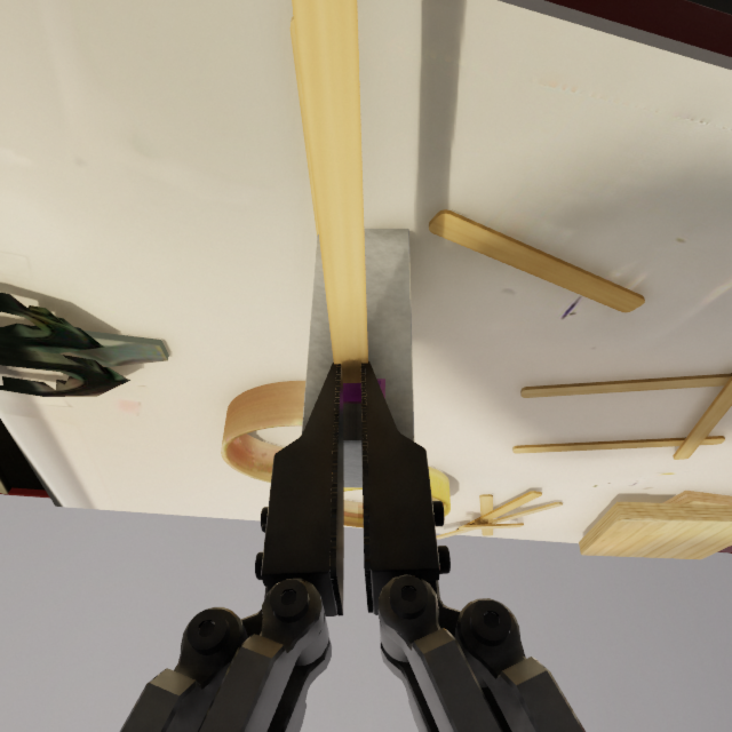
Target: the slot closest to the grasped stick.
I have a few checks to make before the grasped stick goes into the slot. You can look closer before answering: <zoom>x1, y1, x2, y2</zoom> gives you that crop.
<zoom>300, 330, 430, 460</zoom>
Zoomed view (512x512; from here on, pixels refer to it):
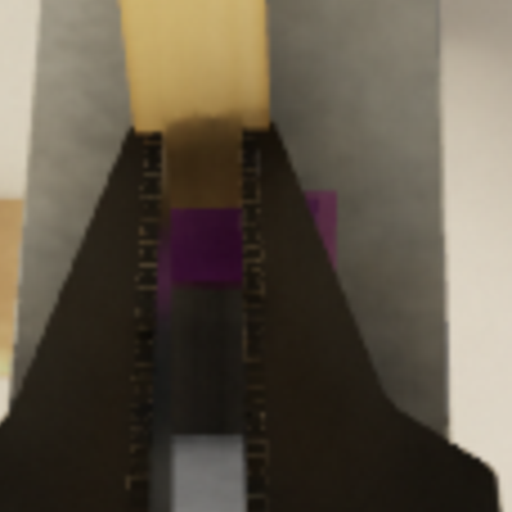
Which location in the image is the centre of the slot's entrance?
(221, 239)
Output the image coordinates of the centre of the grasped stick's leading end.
(207, 197)
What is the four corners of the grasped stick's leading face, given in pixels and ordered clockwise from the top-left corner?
(148, 189), (266, 186), (267, 206), (147, 209)
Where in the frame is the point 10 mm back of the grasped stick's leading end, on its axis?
(201, 111)
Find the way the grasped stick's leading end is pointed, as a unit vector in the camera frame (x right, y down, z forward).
[0.02, 0.57, 0.82]
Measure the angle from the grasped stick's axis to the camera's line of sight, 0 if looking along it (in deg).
33
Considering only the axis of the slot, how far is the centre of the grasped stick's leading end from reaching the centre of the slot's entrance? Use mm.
3 mm
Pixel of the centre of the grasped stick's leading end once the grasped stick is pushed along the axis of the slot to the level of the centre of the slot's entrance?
(209, 218)
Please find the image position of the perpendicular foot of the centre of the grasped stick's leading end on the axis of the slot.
(219, 218)
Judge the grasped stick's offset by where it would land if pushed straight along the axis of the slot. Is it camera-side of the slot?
No.
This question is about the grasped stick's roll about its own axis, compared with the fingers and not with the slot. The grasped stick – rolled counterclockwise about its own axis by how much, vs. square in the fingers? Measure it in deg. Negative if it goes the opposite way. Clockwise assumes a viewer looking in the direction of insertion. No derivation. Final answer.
0
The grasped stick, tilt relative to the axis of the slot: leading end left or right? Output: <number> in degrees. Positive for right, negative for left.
0
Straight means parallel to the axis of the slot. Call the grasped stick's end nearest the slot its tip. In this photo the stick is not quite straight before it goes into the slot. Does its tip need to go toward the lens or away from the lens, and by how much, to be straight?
Away from the lens, 4°
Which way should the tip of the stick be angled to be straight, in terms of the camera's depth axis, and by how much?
Away from the camera, 4°
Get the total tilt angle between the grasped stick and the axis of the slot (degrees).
4
